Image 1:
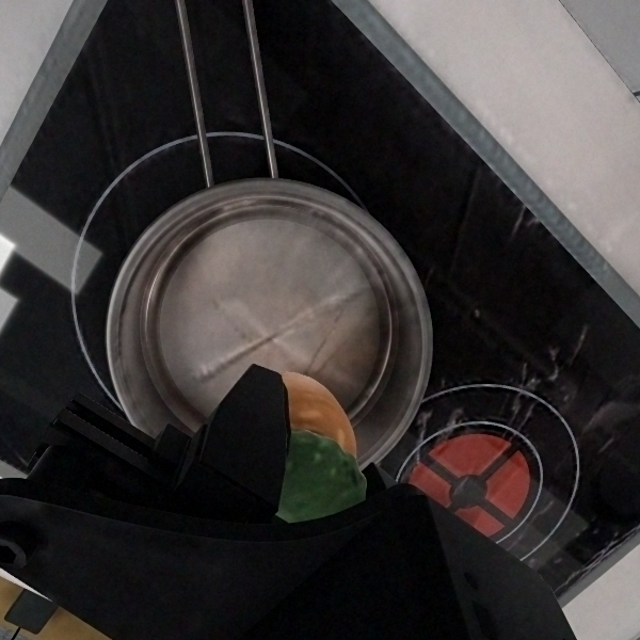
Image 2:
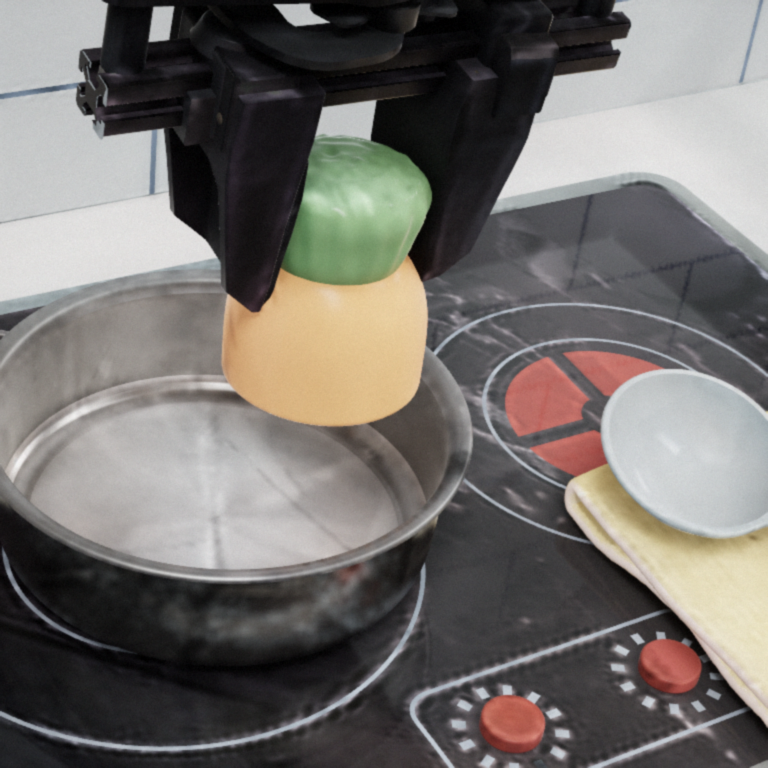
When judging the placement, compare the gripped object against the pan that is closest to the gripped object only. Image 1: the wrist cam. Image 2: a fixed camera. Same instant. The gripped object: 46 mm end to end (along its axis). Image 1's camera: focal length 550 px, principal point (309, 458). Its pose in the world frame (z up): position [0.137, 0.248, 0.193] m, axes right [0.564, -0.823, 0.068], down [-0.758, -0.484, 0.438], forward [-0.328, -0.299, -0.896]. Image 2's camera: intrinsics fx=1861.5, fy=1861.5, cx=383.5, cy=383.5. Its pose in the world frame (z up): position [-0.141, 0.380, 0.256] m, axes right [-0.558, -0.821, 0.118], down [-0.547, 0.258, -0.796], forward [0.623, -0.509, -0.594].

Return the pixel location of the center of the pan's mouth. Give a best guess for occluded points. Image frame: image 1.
(270, 360)
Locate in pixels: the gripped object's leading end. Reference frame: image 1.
(283, 434)
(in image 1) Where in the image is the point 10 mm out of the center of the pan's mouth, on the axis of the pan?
(270, 370)
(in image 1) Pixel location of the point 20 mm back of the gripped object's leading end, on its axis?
(290, 463)
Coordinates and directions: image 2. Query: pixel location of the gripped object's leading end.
(320, 372)
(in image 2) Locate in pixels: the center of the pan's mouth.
(223, 412)
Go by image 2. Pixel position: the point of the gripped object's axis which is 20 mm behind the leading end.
(330, 279)
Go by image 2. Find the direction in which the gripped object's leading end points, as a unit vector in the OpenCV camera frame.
[-0.11, 0.84, 0.53]
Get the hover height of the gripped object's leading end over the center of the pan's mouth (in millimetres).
14.4
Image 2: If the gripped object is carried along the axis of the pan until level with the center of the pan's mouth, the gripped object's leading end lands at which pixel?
(313, 432)
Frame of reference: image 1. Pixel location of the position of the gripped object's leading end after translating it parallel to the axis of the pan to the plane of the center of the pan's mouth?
(282, 416)
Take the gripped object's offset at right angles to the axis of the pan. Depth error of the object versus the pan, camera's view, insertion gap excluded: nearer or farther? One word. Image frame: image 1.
farther
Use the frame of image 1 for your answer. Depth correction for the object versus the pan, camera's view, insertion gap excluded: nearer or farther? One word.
nearer
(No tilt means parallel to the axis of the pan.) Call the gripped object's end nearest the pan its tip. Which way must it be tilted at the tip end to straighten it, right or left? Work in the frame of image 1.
right
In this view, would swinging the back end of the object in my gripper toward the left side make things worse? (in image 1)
No
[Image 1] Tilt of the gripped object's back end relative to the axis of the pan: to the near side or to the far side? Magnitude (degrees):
2 degrees to the near side
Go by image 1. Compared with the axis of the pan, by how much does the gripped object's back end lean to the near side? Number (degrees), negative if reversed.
+2
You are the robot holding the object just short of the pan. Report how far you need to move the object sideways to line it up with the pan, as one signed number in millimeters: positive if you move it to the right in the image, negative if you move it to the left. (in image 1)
-2.9 mm
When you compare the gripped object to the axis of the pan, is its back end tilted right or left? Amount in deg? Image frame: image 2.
1 degree left
